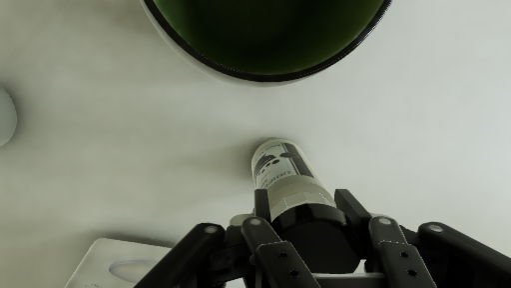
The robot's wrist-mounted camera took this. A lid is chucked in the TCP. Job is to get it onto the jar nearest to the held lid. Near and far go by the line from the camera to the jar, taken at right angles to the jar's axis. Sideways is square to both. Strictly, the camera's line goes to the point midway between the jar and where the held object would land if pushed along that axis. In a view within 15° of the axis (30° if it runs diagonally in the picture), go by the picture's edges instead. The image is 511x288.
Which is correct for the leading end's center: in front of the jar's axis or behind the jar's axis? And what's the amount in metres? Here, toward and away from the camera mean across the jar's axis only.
0.0003 m behind
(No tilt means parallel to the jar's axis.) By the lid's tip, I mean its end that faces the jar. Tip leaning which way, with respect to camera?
Toward the camera.
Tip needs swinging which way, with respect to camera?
Away from the camera.
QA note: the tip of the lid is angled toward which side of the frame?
Right
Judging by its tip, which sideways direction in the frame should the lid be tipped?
Left
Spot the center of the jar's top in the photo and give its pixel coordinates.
[306, 233]
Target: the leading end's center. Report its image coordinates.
[309, 239]
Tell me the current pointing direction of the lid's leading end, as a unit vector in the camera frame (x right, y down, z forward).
[-0.02, -0.41, 0.91]
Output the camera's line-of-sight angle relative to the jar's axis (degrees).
40
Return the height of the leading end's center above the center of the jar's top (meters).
0.0051
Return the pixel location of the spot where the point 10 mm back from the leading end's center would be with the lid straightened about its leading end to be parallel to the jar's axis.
[315, 254]
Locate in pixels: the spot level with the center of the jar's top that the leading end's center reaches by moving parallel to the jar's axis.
[306, 233]
